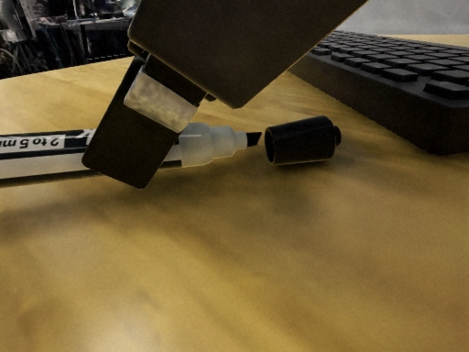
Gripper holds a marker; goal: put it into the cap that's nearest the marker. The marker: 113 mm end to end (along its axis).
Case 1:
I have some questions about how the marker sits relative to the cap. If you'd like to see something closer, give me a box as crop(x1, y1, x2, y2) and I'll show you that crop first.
crop(200, 80, 310, 190)
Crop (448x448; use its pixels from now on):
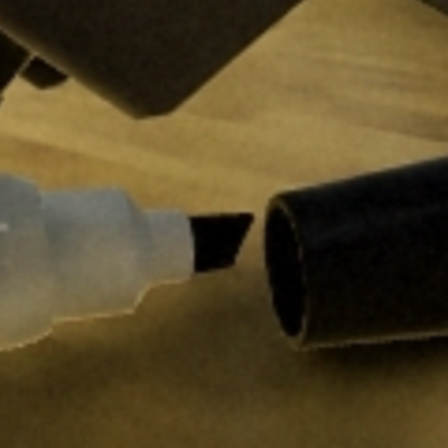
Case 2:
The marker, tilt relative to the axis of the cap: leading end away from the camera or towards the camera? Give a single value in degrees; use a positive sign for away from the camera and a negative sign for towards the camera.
3
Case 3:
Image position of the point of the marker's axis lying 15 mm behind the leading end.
(100, 243)
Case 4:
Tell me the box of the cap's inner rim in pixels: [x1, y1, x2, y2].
[266, 206, 305, 337]
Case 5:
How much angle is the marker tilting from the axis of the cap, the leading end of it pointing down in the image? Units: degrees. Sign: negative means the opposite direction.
4
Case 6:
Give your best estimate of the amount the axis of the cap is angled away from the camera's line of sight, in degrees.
75
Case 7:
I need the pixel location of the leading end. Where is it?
(253, 229)
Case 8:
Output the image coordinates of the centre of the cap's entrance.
(284, 272)
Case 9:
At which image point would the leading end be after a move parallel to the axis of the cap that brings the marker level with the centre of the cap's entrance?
(280, 225)
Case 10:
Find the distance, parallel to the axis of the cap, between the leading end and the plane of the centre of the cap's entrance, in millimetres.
3 mm
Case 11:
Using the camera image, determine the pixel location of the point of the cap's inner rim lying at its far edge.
(268, 273)
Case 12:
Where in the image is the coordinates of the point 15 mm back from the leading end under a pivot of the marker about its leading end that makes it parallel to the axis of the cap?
(101, 253)
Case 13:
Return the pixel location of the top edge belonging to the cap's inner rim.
(275, 206)
